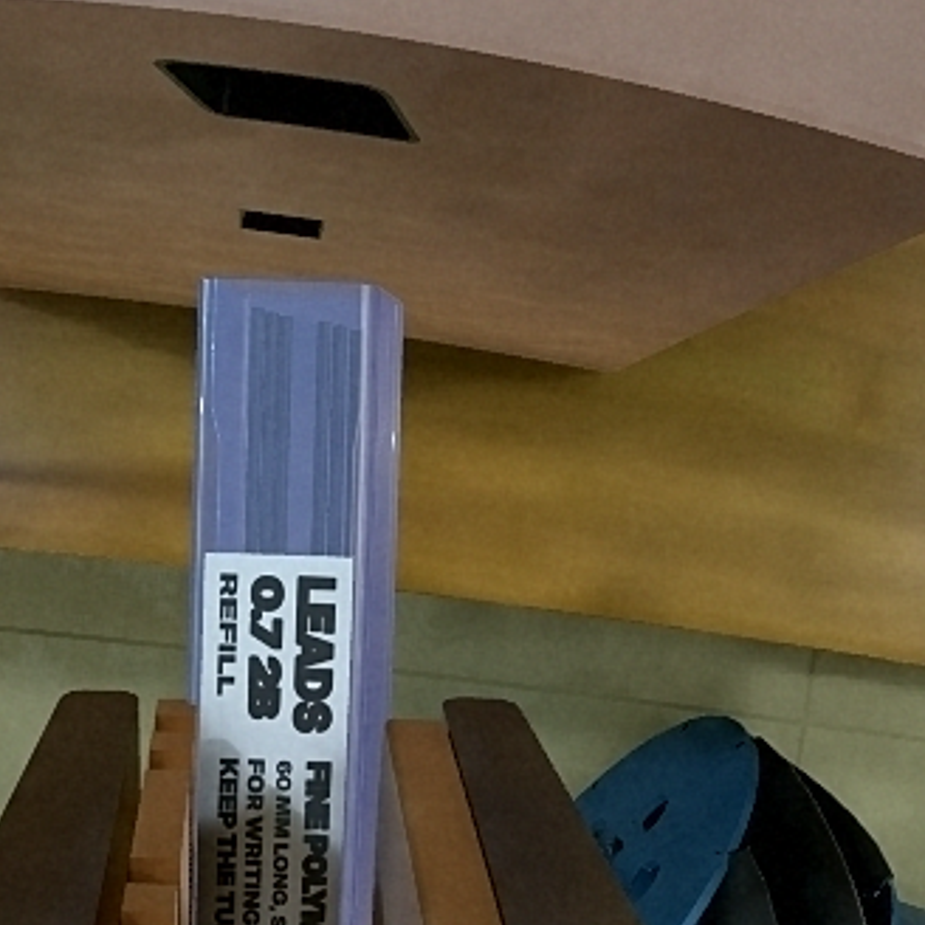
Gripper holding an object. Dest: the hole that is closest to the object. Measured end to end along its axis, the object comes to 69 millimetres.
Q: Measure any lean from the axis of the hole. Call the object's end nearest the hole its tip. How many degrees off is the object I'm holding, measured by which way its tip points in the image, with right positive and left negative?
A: -6.1°

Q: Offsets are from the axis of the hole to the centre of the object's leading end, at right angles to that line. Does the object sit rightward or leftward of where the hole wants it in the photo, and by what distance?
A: Rightward, 2 mm

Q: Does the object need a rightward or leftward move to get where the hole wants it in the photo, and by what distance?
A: Leftward, 2 mm

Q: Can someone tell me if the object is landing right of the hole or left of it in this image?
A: It's landing right of it.

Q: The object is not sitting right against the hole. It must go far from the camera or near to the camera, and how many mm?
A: Far from the camera, by 2 mm.
